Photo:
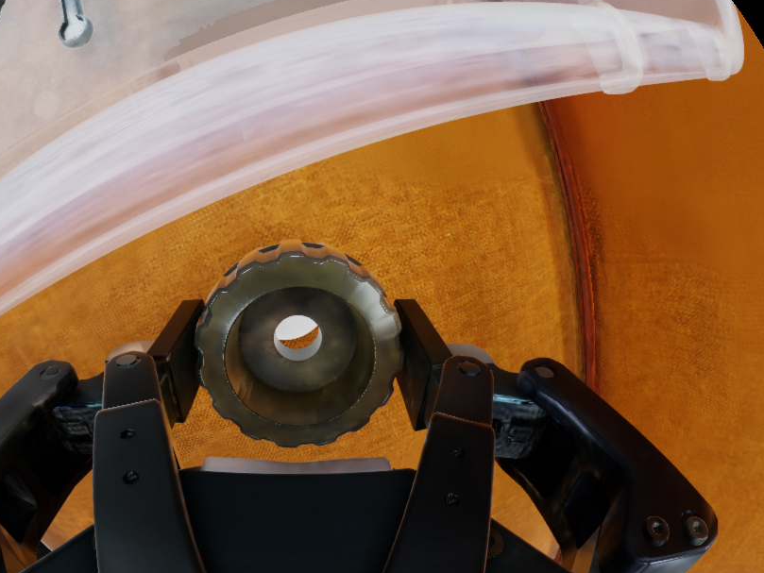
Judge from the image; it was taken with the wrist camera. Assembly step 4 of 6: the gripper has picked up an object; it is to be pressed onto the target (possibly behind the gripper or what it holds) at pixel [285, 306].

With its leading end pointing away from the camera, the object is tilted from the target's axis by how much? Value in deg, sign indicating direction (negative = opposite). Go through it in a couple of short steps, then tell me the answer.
If it were straight, the object would be seen about 20° from end-on
It's seen about 17° from end-on
Its rear end leans 20 - 17 = 3° toward the camera, so its leading end points away from the camera
Answer: 3
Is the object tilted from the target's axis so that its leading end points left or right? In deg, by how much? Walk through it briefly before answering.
Leading end at (296, 327)
30 mm back along its center line: (300, 359)
If it were straight, that would be at (303, 365)
The difference has a component of 2.8 px left
At about 3.7 px/mm, that's 2.8 / 3.7 = 0.8 mm
Its rear end leans asin(0.8 / 30) = 2° that way, so its leading end points right
Answer: 2 deg right
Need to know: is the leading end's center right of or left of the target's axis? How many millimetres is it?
2.7 mm right
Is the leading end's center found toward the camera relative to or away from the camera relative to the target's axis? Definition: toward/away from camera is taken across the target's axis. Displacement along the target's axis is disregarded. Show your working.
Leading end at (296, 327), target at (285, 306)
Gap along the axis ≈ 2.6 mm
Pushed straight on, it lands at (296, 325)
Its miss has a component of 20.3 px away from the camera
Scale that way ≈ 2.71 px/mm
Offset = 20.3 / 2.71 = 7.5 mm
Answer: away
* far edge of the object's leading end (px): (308, 404)
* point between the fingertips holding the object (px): (300, 319)
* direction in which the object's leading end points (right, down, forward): [-0.05, -0.26, 0.96]
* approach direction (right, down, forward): [-0.08, -0.31, 0.95]
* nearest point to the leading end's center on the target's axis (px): (285, 308)
